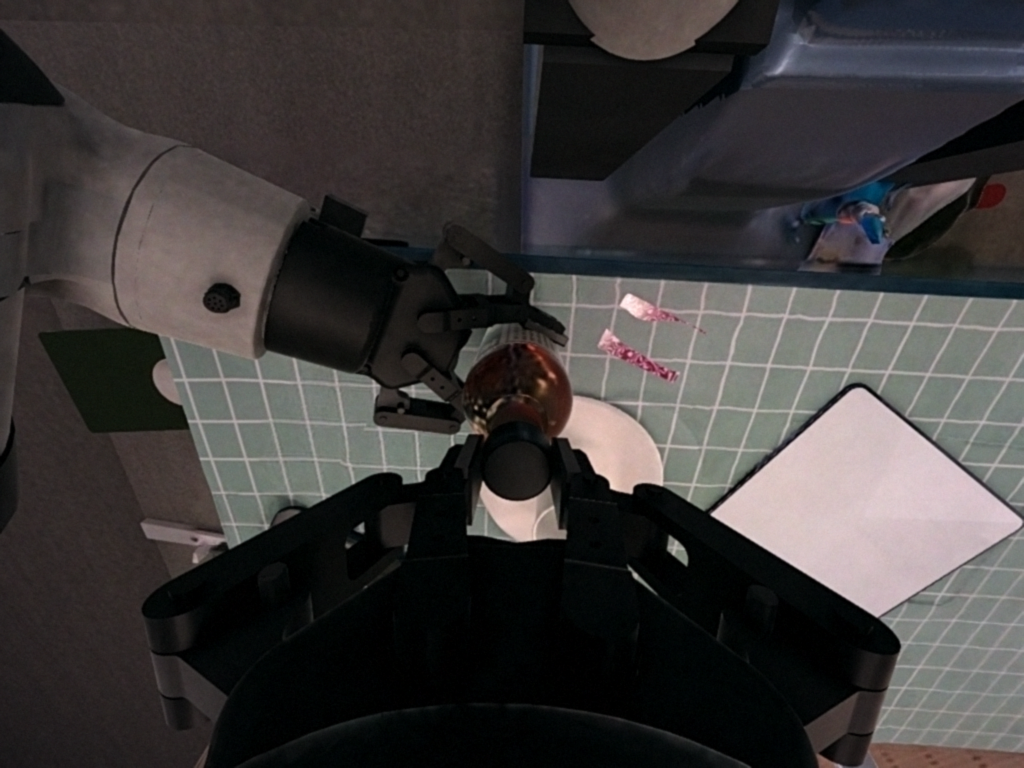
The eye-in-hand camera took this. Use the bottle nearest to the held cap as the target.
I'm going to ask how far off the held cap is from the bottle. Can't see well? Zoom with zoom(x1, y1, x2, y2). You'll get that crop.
zoom(460, 360, 590, 490)
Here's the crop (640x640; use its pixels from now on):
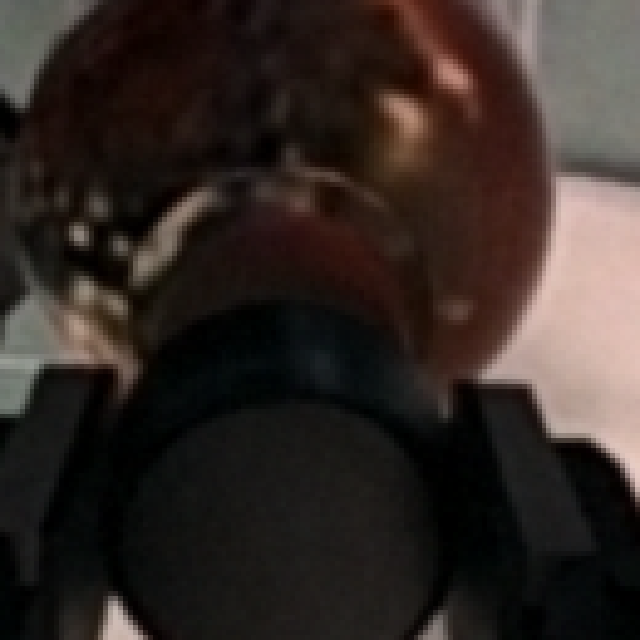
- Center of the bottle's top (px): [277, 387]
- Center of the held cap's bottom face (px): [281, 453]
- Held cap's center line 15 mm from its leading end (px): [280, 540]
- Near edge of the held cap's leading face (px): [284, 298]
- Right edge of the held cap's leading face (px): [448, 457]
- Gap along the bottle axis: 3.4 mm
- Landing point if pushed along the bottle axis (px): [281, 433]
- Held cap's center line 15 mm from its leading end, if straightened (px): [279, 550]
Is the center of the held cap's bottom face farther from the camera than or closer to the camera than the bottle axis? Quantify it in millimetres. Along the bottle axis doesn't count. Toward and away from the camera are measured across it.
Farther, 4.9 mm
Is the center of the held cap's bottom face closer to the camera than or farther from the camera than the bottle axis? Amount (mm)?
Farther, 4.9 mm
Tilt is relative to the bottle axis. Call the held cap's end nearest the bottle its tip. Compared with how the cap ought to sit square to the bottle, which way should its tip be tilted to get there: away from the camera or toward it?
Toward it
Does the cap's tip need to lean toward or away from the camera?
It needs to lean toward the camera.
